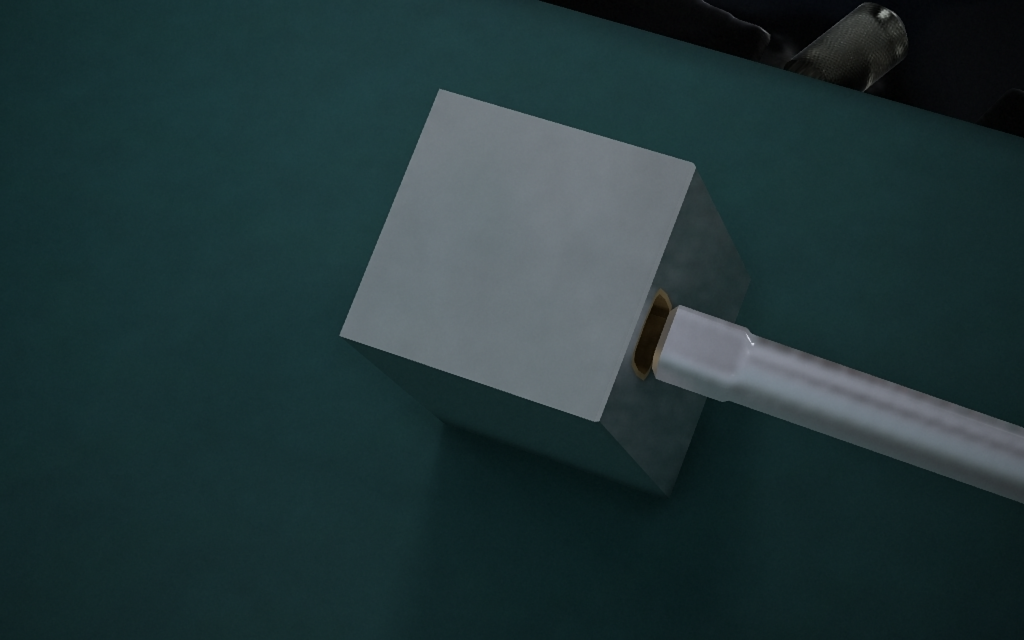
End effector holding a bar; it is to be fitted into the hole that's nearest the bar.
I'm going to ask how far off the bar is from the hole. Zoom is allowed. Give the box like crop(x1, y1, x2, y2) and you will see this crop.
crop(570, 130, 860, 420)
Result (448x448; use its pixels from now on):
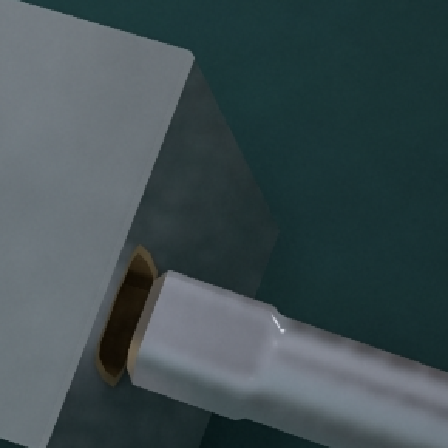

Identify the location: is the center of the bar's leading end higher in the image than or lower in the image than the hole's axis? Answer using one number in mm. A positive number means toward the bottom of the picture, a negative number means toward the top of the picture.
0

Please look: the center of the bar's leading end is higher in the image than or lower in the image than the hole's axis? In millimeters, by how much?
0 mm

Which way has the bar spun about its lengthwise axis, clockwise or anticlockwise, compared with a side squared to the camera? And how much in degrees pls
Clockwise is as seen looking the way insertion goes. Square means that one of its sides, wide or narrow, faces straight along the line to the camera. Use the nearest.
17° clockwise

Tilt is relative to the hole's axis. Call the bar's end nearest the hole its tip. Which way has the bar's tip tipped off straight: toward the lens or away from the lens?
Toward the lens, by 11°.

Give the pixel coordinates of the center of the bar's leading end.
(140, 324)

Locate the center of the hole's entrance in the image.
(126, 316)

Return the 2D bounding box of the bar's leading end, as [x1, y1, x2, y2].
[122, 262, 159, 384]

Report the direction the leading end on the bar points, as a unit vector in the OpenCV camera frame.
[-0.94, -0.33, 0.13]

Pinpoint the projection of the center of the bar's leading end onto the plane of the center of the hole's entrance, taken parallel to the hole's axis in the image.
(126, 319)

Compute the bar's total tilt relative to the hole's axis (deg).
11
